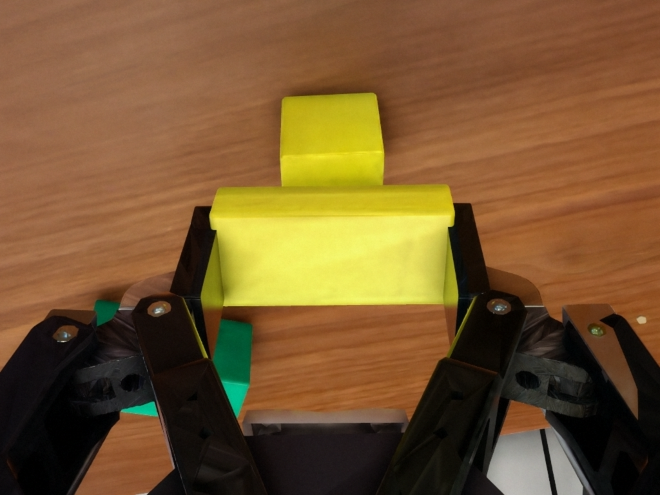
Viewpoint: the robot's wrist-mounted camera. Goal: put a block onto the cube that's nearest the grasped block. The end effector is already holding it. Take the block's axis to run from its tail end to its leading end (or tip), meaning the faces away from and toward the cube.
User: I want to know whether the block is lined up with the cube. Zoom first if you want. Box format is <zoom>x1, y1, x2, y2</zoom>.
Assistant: <zoom>200, 60, 550, 410</zoom>
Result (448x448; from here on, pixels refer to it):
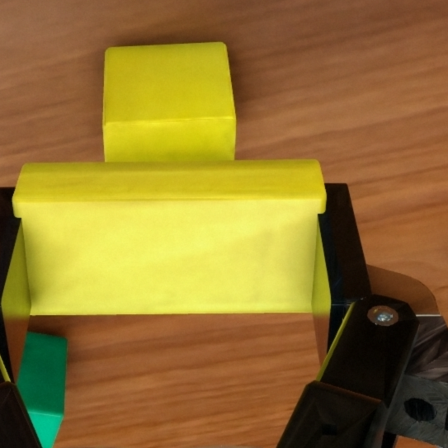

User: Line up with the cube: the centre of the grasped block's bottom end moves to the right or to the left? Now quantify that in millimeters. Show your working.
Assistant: Leading end at (171, 219), cube at (169, 172)
Gap along the axis ≈ 15.5 mm
Pushed straight on, it lands at (168, 172)
Its miss has a component of 0.7 px to the left
Scale that way ≈ 4.49 px/mm
Offset = 0.7 / 4.49 = 0.2 mm
Final answer: Right, 0.2 mm

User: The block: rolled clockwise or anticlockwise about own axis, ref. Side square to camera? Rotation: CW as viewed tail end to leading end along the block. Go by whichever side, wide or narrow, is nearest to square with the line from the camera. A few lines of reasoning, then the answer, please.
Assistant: Across its leading end, its midline runs from (29, 221) to (315, 217)
Square to the camera, that would run from (28, 215) to (314, 223)
So it's rolled about 3° anticlockwise
Final answer: Anticlockwise

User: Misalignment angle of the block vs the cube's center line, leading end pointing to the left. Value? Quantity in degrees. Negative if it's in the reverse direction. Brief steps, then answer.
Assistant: Leading end at (171, 219)
10 mm back along its center line: (170, 245)
If it were straight, that would be at (173, 252)
The difference has a component of 2.2 px to the left
At about 4.92 px/mm, that's 2.2 / 4.92 = 0.4 mm
Its tail end leans asin(0.4 / 10) = 2° that way, so its leading end points to the right
Final answer: -2

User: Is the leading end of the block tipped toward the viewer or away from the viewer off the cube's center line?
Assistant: Away

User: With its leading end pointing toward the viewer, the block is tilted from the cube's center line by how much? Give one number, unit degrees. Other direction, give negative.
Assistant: -11

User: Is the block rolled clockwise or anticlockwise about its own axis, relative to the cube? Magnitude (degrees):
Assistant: Clockwise, 1°

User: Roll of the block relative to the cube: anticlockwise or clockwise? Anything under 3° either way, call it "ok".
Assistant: ok
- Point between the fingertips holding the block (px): (172, 210)
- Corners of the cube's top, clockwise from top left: (98, 122), (236, 115), (234, 217), (108, 223)
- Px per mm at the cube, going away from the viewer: 3.5
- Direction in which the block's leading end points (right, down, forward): [0.02, -0.54, 0.84]
